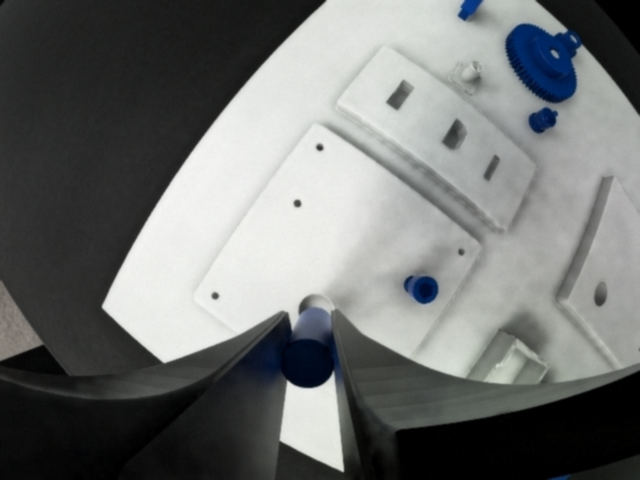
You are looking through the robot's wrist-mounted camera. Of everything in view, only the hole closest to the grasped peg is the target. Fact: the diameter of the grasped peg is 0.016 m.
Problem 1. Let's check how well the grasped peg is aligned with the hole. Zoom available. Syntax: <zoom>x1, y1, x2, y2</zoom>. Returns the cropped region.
<zoom>240, 250, 370, 380</zoom>
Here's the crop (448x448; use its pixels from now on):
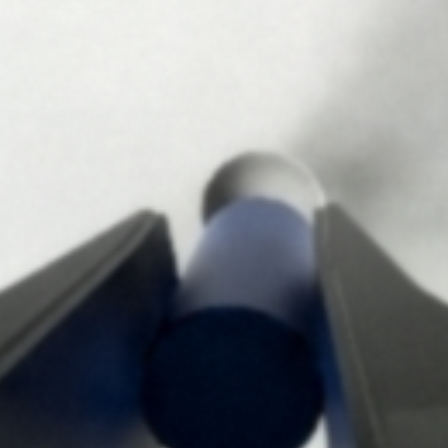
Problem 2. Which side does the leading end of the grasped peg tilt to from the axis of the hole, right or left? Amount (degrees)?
3° right
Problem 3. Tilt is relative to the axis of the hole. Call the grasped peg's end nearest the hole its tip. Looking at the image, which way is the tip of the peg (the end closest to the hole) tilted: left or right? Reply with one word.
right
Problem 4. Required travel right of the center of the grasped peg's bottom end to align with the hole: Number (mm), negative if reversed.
+0.7
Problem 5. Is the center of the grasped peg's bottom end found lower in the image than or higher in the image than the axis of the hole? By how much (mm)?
3.0 mm lower
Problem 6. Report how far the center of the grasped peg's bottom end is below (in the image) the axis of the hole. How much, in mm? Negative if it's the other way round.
+3.0
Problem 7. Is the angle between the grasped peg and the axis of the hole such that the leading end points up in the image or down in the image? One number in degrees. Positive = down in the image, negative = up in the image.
+1
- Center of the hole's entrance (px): (263, 211)
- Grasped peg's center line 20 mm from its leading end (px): (250, 300)
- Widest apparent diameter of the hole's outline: 122 px
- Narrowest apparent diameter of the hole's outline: 117 px
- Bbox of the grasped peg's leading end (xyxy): [197, 196, 321, 315]
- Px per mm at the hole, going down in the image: 6.9
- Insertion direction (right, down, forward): [-0.02, 0.01, 1.00]
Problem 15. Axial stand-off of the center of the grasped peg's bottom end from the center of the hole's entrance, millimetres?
Unclear from nearly end-on: roughly 8 to 24 mm. A look from the side would help.
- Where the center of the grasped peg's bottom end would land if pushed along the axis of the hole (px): (258, 231)
